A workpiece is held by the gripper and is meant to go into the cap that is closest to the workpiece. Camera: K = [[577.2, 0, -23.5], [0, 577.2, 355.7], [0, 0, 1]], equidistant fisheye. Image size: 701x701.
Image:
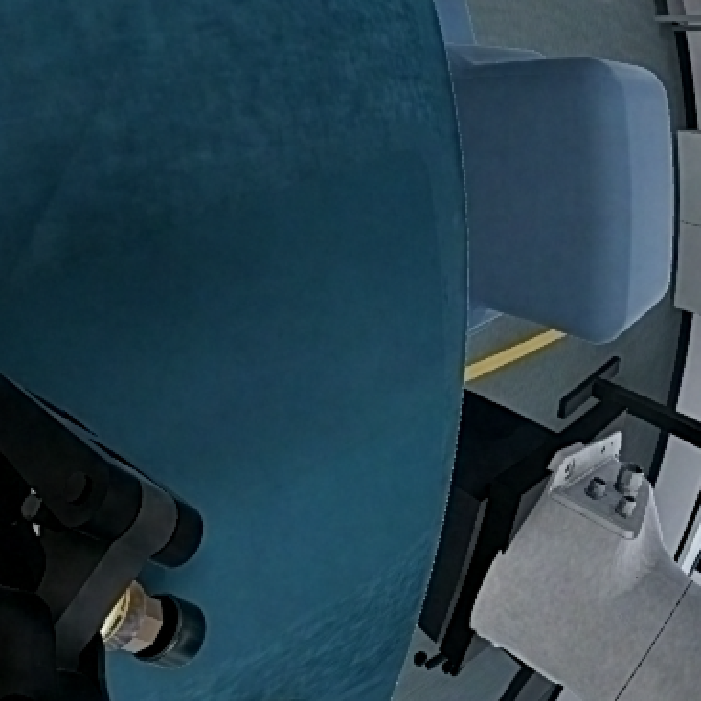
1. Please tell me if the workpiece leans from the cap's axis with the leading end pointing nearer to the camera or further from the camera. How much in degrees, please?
0 deg
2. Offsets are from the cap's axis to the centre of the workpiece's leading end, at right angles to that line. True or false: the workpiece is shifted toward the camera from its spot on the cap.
False
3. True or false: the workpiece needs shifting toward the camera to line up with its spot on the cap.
True
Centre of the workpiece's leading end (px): (140, 623)
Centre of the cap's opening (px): (152, 626)
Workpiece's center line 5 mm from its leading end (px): (132, 620)
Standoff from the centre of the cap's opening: 4.7 mm
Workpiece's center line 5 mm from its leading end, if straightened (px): (132, 620)
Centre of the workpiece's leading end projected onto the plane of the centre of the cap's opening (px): (148, 626)
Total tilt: 0 deg
